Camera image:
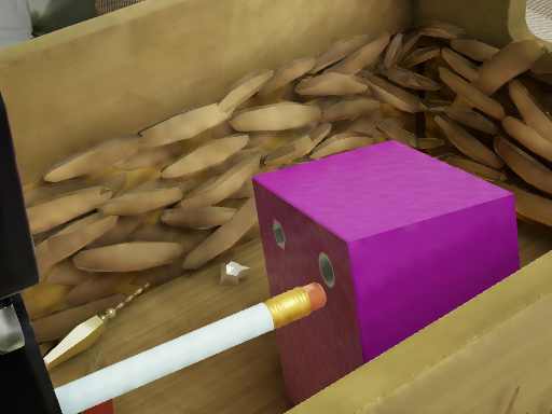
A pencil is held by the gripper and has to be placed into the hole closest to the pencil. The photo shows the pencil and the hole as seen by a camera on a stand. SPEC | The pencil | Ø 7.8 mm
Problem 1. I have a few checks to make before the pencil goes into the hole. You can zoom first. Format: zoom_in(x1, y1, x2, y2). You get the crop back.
zoom_in(240, 210, 420, 390)
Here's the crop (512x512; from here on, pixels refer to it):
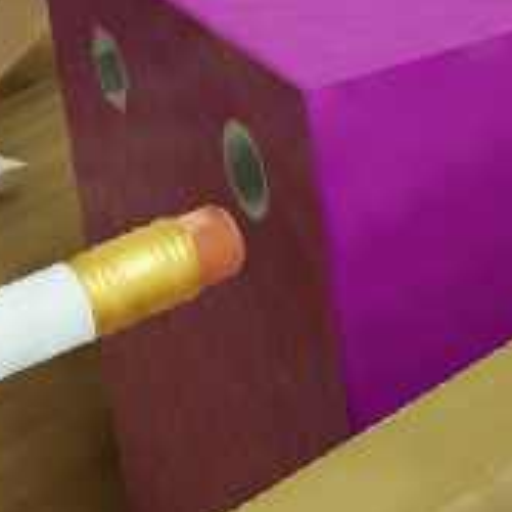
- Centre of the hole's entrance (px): (245, 170)
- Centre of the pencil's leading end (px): (230, 235)
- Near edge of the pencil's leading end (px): (242, 232)
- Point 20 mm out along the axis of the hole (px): (49, 228)
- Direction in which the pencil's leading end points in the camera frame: [0.88, -0.34, 0.33]
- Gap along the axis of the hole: 6 mm
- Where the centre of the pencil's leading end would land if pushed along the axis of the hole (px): (291, 217)
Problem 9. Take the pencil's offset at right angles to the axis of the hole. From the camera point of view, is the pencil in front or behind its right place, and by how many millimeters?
In front, 8 mm
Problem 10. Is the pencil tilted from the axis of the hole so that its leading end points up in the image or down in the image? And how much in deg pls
6° up
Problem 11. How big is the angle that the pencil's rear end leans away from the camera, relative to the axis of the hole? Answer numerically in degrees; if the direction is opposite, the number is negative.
-1
